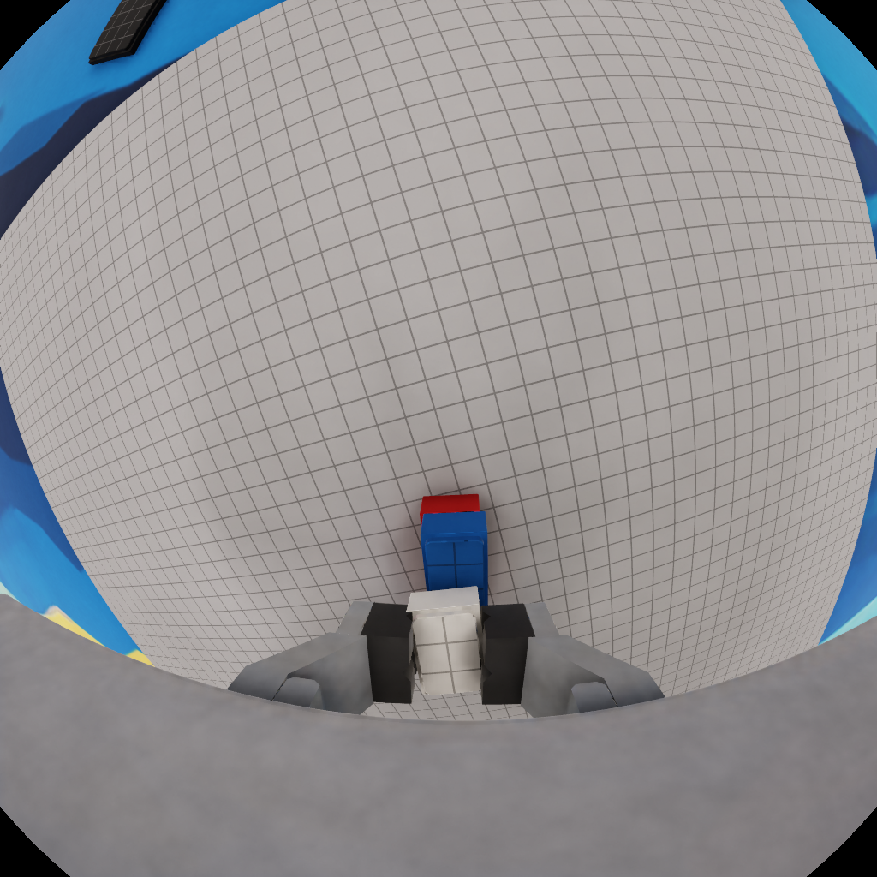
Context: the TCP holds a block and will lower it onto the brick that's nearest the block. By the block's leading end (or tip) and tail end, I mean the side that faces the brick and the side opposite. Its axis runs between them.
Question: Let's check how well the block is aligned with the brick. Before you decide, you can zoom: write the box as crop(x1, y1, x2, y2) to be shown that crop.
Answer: crop(370, 520, 580, 730)
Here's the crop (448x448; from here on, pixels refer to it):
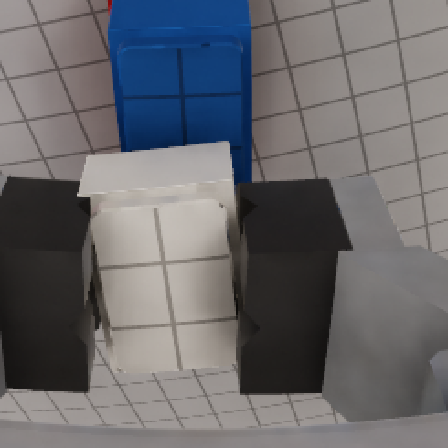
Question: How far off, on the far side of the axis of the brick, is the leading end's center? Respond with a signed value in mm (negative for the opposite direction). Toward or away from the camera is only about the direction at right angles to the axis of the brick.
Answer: -0.3
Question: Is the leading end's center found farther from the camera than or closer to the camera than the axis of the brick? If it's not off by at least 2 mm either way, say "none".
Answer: none
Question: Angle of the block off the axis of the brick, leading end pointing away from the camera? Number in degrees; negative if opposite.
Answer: 16
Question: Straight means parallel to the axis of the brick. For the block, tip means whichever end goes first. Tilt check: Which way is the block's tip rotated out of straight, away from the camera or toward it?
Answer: The tip is rotated 16° away from the camera.
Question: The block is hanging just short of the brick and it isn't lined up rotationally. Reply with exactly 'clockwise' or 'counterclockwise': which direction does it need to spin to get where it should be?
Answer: clockwise
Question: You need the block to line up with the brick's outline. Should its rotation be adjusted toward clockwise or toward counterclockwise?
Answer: It should be adjusted toward clockwise.
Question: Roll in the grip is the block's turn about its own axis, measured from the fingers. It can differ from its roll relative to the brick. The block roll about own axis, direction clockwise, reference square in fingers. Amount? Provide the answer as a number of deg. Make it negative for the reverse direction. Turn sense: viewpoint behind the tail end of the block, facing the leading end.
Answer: -8
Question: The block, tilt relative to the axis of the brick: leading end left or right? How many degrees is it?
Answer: 0 deg
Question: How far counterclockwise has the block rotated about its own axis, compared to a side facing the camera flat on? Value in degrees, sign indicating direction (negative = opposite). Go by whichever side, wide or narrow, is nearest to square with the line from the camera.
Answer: 9
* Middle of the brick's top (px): [188, 198]
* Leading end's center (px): [170, 239]
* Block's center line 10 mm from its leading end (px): [168, 286]
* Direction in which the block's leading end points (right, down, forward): [0.04, -0.05, 1.00]
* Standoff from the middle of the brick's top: 7.4 mm
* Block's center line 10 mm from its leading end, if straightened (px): [167, 305]
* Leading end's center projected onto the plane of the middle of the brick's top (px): [172, 196]
